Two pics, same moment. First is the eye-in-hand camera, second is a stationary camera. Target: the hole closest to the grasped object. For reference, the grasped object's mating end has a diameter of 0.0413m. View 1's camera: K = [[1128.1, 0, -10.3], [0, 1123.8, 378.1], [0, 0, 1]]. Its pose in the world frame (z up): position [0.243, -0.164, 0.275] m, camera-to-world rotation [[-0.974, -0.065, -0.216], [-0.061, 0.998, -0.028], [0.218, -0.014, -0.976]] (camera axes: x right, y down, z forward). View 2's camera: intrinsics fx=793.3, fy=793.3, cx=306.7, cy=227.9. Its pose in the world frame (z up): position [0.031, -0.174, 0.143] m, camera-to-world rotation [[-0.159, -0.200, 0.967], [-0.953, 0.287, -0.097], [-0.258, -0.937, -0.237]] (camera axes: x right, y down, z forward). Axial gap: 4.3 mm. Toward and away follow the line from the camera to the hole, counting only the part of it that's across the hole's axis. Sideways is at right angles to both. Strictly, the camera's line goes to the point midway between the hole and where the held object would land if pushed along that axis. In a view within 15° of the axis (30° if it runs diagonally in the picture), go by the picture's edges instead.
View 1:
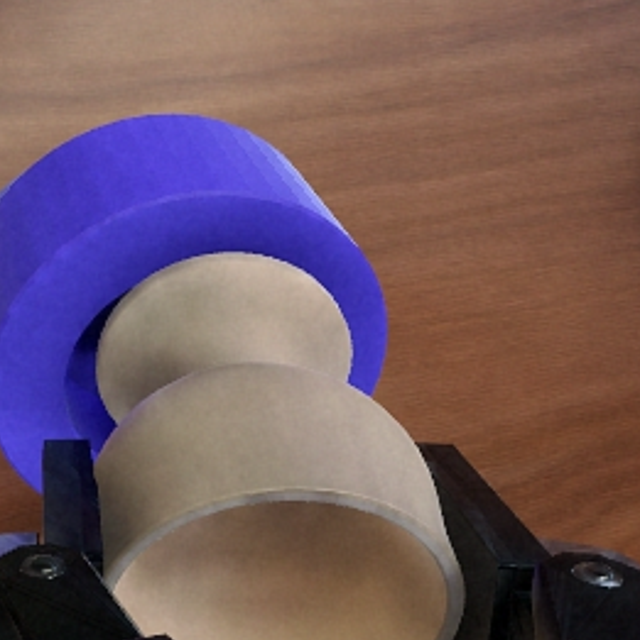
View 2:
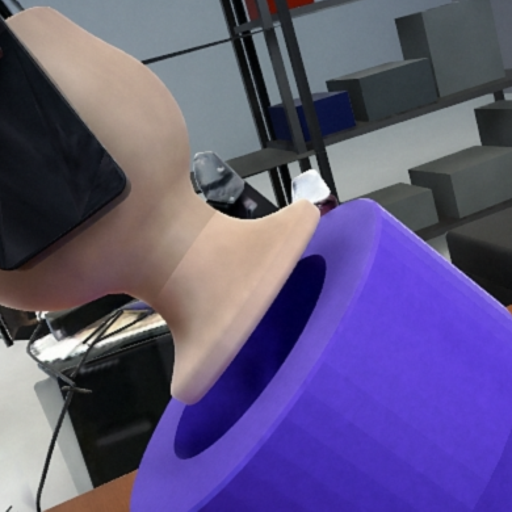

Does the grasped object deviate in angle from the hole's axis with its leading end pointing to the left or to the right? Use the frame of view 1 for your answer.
Right
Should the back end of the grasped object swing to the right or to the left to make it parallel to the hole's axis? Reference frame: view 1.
Right
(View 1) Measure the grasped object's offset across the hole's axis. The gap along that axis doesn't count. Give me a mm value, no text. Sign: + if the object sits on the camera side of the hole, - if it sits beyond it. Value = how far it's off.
5
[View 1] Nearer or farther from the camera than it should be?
nearer
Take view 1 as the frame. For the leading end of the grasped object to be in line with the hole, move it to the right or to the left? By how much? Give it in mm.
Left, 6 mm
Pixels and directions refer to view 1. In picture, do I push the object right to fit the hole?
No
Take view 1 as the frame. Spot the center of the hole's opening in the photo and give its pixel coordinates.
[188, 377]
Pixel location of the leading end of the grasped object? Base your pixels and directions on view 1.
[219, 354]
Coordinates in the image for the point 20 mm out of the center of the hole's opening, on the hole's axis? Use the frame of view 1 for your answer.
[220, 448]
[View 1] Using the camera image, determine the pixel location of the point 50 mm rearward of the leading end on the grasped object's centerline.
[264, 578]
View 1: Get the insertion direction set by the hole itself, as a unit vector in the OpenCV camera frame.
[-0.11, -0.57, 0.82]
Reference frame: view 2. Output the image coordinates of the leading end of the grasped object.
[257, 307]
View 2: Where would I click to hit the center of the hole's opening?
[248, 351]
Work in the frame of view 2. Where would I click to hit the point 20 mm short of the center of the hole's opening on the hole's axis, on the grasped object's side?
[158, 286]
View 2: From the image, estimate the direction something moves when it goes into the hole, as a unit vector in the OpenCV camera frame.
[0.77, 0.60, 0.22]
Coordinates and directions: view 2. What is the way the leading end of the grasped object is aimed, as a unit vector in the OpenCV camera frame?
[0.82, 0.56, 0.07]
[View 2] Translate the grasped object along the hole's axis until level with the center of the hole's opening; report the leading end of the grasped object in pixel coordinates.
[276, 321]
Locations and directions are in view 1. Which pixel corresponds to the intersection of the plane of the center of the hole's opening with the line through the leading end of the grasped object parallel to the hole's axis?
[212, 340]
